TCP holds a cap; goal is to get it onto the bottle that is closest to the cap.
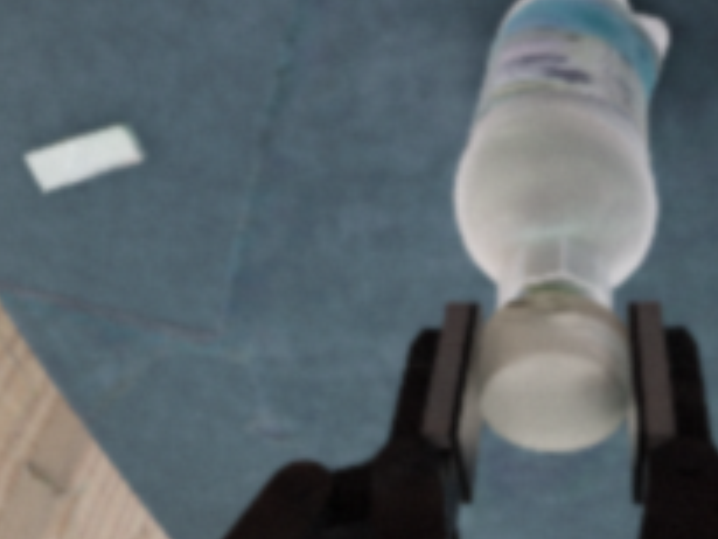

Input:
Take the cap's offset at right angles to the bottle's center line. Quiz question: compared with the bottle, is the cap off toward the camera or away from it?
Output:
Toward it
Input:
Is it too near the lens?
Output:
Yes
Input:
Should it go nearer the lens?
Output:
No
